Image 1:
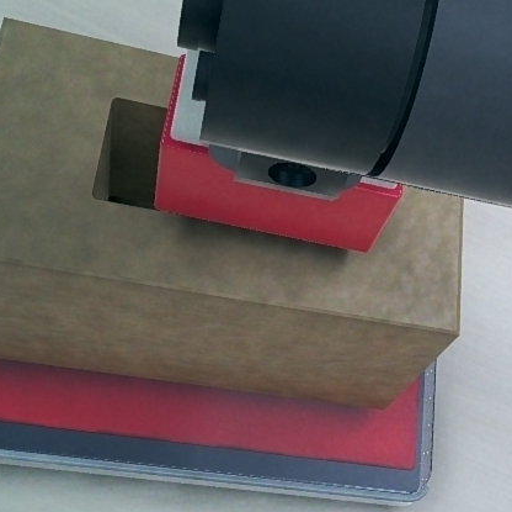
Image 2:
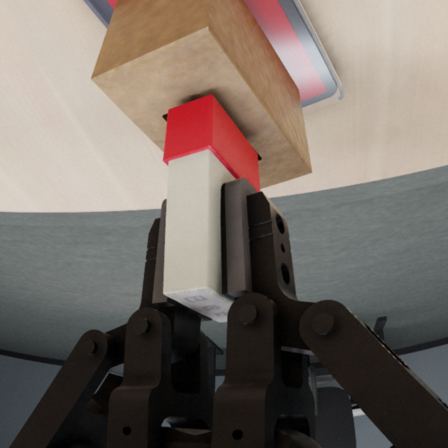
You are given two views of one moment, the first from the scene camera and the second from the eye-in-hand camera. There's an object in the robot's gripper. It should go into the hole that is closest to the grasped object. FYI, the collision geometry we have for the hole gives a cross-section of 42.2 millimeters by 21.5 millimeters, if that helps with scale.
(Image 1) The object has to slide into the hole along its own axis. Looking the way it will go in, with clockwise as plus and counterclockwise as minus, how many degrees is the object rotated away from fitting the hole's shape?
+2°
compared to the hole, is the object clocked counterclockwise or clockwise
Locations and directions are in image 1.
clockwise
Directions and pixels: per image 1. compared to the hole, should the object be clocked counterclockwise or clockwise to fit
counterclockwise
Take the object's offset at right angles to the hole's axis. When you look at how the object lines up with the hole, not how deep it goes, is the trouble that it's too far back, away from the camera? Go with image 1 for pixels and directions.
No
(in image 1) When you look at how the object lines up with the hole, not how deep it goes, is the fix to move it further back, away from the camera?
Yes
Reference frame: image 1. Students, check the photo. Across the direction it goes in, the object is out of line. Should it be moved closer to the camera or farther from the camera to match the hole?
Farther
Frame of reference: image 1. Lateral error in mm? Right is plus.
9.5 mm
